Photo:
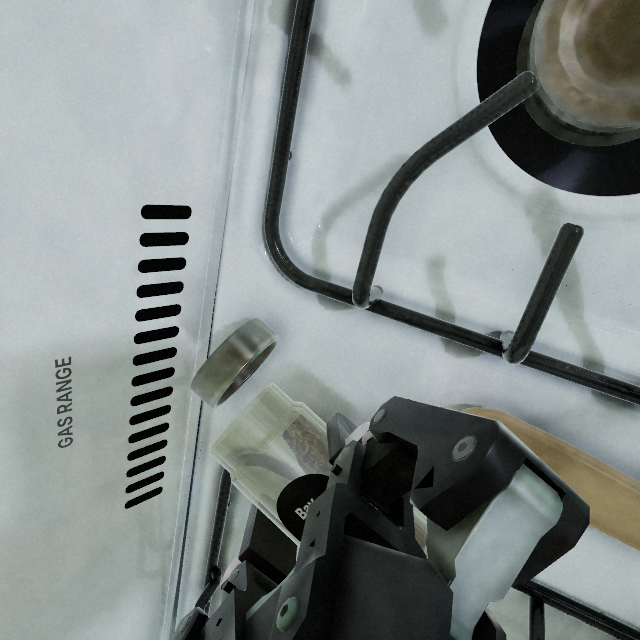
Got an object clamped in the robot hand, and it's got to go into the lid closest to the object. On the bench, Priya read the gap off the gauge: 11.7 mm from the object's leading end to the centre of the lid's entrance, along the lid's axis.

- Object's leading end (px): (241, 416)
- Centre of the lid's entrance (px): (247, 373)
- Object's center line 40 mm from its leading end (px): (313, 482)
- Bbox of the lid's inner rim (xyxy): [216, 341, 276, 405]
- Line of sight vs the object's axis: 86°
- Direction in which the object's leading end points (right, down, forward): [-0.75, -0.66, 0.09]
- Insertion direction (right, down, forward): [-0.75, -0.66, 0.07]
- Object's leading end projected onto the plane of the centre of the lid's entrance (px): (220, 397)
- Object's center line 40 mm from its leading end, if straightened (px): (313, 482)
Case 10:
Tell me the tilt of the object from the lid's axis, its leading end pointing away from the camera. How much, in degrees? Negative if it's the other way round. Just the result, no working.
1
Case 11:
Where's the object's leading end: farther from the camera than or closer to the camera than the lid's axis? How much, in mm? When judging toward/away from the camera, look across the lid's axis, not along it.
Can't tell exactly from this view: probably between 20.0 mm closer and 3.0 mm closer. A closer look or another angle would help.
